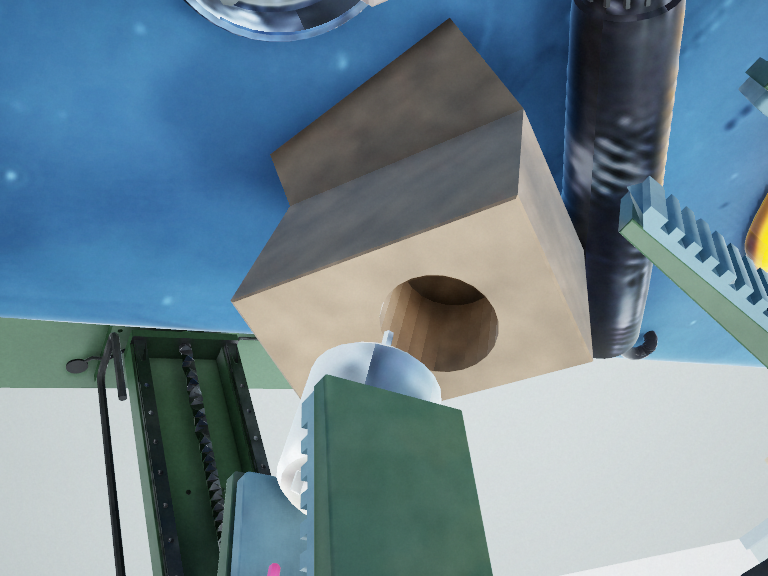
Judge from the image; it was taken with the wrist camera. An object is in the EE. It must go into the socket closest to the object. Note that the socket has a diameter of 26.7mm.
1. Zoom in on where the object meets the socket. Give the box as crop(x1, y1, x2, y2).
crop(210, 80, 570, 440)
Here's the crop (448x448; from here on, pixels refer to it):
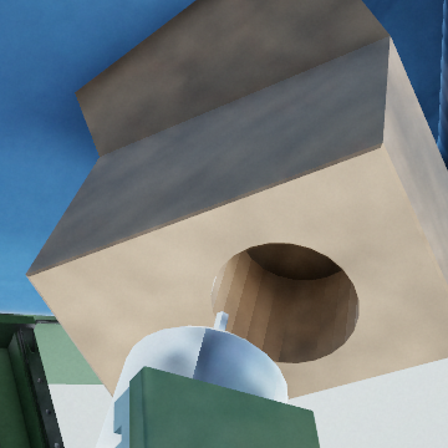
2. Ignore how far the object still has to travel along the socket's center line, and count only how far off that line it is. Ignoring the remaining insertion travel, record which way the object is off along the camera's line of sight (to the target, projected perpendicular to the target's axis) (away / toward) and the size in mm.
Toward, 9.5 mm
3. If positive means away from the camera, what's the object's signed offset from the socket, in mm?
-9.5 mm
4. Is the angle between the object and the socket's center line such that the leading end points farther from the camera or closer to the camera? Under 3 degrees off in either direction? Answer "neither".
Closer
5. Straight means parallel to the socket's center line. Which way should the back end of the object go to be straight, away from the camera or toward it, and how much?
Toward the camera, 8 degrees.
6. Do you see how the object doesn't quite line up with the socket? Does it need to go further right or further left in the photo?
It needs to go further right.
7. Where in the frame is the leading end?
(222,315)
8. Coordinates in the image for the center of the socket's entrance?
(284,305)
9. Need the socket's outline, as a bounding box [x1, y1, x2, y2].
[210, 242, 359, 363]
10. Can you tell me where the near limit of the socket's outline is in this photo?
(300,245)
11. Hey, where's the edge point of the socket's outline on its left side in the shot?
(211,287)
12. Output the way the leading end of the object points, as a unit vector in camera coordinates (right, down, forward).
[0.18, -0.66, 0.73]
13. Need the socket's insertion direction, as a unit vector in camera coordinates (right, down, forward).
[0.18, -0.55, 0.82]
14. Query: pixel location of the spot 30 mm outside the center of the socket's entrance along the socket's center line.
(260,422)
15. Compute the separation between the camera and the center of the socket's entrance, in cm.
16.1 cm
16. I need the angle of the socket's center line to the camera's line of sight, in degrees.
37
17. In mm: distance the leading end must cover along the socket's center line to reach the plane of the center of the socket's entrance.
19.0 mm
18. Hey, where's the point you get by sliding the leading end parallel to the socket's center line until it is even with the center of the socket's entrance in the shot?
(242,250)
